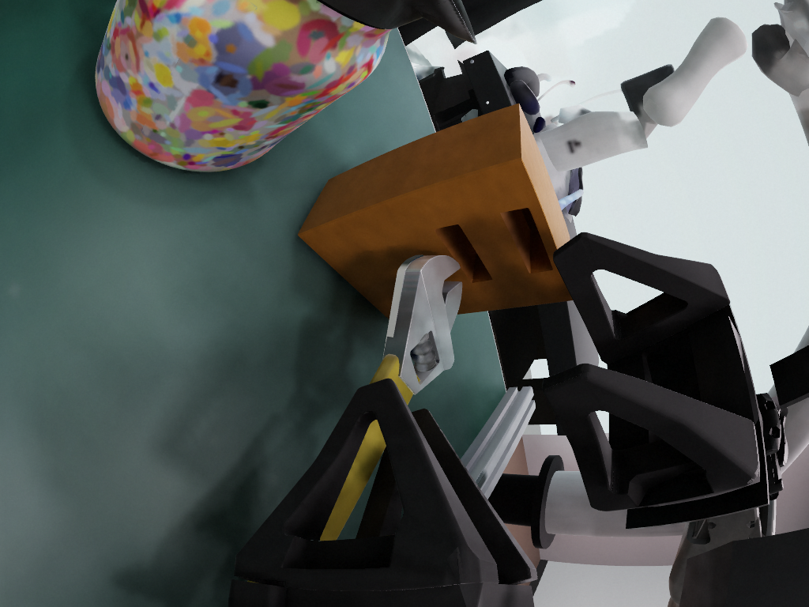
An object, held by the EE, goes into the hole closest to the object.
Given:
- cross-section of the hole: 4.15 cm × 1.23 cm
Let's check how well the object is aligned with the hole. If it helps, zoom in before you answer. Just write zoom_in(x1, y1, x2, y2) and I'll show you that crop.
zoom_in(340, 180, 580, 420)
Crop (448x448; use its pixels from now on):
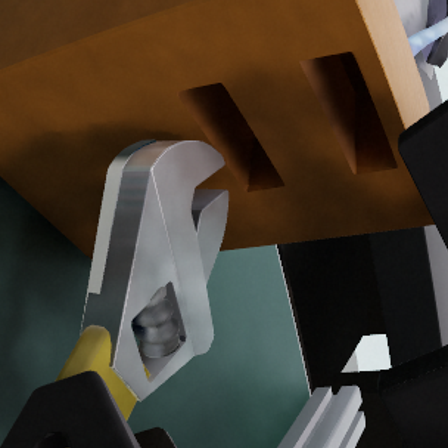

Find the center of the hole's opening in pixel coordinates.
[234, 142]

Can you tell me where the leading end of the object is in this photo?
[206, 154]

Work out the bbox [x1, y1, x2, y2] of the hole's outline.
[175, 80, 286, 192]

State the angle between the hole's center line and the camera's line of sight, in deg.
50 deg

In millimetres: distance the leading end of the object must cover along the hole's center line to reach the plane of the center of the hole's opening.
2.3 mm

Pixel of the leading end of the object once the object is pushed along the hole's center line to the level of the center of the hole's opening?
[207, 148]

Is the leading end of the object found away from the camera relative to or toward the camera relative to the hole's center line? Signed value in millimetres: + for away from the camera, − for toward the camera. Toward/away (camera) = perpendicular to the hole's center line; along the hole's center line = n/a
4.4

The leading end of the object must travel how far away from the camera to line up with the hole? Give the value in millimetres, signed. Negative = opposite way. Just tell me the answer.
-4.4

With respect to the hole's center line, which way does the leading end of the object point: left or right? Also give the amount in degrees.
Right, 13 deg

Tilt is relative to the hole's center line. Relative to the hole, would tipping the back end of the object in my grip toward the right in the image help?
Yes

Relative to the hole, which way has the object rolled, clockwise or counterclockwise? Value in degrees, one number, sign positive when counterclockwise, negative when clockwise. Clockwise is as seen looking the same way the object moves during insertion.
-4

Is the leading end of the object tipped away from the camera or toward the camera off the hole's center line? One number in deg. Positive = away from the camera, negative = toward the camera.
3

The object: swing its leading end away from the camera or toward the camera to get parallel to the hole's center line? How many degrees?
Toward, 3 deg

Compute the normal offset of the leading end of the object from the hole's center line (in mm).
7.9 mm
